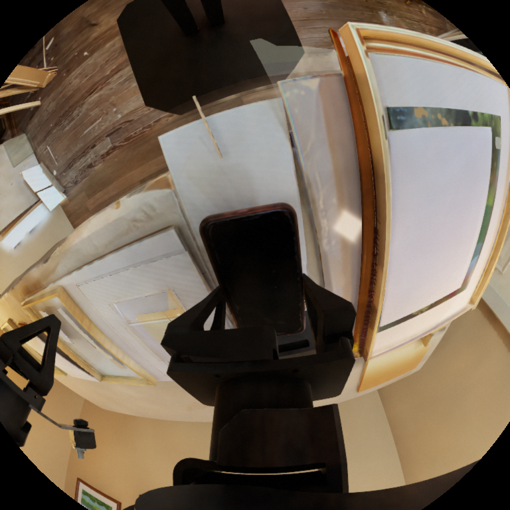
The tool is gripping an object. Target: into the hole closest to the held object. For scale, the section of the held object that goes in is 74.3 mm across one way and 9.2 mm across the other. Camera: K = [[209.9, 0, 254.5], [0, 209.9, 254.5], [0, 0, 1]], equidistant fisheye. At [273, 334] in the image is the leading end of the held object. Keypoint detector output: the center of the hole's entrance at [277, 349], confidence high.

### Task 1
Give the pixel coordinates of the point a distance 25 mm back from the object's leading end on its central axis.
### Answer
[270, 321]
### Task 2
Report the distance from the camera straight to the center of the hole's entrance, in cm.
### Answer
25.9 cm
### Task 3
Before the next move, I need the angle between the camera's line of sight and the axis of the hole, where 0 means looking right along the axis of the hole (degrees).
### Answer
31.5
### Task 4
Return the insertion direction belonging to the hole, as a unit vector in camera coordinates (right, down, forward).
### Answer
[0.27, 0.80, 0.53]
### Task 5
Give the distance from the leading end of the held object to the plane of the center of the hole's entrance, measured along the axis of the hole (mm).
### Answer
20
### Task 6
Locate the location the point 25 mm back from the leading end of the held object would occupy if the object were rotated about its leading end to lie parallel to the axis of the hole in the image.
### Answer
[268, 322]
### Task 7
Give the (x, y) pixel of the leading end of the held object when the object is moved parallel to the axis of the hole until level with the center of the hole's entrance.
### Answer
[276, 343]
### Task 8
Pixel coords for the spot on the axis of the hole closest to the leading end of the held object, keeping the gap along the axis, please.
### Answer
[274, 340]
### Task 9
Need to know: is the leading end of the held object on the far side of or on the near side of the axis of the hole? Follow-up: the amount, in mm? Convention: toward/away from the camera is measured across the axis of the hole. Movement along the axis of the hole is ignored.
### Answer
9 mm to the far side
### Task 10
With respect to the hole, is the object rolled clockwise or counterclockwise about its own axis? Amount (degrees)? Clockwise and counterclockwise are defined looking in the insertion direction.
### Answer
3.0 degrees clockwise
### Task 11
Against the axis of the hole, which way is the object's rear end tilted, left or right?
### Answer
Right
